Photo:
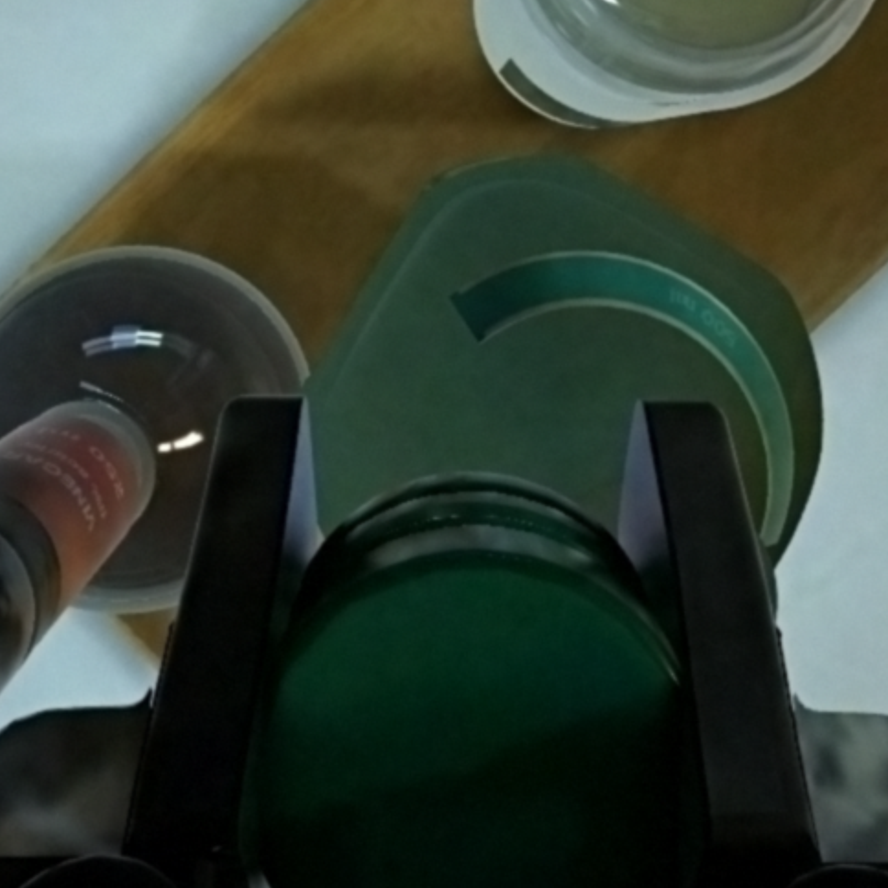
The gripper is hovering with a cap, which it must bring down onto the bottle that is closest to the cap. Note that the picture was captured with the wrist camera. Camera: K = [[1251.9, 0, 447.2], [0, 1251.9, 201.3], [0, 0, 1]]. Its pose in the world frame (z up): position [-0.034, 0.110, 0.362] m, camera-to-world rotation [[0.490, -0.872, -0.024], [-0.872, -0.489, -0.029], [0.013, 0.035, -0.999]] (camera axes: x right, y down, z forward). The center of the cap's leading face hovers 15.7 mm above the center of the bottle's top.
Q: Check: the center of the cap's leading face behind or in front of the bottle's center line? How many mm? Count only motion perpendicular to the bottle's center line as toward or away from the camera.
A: In front, 6.5 mm

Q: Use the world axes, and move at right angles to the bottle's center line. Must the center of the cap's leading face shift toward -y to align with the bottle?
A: Yes

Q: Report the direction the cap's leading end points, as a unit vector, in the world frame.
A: [0.00, -0.02, -1.00]

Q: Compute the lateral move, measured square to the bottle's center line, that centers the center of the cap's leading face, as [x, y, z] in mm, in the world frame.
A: [7.3, -16.3, 0.0]

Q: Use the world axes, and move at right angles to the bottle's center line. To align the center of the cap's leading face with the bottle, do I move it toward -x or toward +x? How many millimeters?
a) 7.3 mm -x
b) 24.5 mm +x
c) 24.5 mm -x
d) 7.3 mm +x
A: d
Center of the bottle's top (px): (648,602)
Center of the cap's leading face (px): (469,650)
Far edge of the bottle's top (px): (683,726)
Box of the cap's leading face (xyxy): [286, 467, 653, 831]
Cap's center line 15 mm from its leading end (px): (472,730)
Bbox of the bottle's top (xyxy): [518, 473, 777, 730]
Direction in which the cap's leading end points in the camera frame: [0.00, -0.03, 1.00]
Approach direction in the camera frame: [-0.01, -0.04, 1.00]
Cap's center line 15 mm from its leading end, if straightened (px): (476,731)
